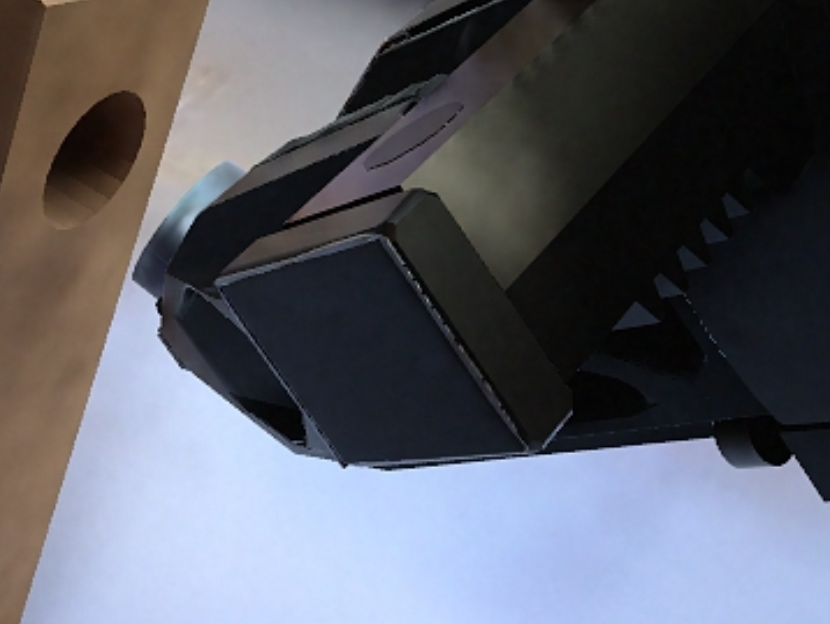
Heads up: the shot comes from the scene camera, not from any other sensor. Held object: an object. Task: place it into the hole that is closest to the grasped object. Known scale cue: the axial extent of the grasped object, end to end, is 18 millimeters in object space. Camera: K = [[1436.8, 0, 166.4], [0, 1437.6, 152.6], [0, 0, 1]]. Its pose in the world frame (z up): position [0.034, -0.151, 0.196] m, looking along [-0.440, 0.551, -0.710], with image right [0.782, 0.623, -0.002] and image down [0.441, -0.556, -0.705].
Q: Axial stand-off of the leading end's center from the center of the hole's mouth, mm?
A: 12.1 mm

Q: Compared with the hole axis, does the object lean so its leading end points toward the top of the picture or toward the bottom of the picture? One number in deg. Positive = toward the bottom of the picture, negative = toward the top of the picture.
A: -7.8

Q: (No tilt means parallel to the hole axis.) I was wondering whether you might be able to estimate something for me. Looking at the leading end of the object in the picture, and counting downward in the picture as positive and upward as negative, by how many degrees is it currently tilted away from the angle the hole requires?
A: -7.8°

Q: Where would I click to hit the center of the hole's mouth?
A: x=96, y=160

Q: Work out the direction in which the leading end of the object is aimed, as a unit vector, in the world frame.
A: [-0.97, -0.02, 0.26]

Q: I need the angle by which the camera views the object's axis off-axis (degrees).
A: 78.7°

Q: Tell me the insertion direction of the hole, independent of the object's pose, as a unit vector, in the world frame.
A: [-1.00, 0.00, 0.00]

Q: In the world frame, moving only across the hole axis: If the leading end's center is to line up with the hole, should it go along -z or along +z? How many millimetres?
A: +z, 2.3 mm

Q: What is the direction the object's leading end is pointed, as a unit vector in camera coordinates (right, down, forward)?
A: [-0.77, -0.60, 0.23]

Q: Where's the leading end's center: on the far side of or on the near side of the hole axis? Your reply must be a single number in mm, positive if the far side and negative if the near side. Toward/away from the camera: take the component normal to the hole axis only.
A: 2.2

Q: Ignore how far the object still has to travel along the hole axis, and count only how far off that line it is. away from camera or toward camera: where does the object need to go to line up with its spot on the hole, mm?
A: toward camera, 2.2 mm

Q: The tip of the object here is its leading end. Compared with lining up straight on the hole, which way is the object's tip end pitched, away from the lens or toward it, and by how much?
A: Toward the lens, 12.8°

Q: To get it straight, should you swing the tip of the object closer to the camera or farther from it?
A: farther

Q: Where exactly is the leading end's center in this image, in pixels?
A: x=182, y=220

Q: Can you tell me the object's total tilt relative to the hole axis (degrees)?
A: 14.9°
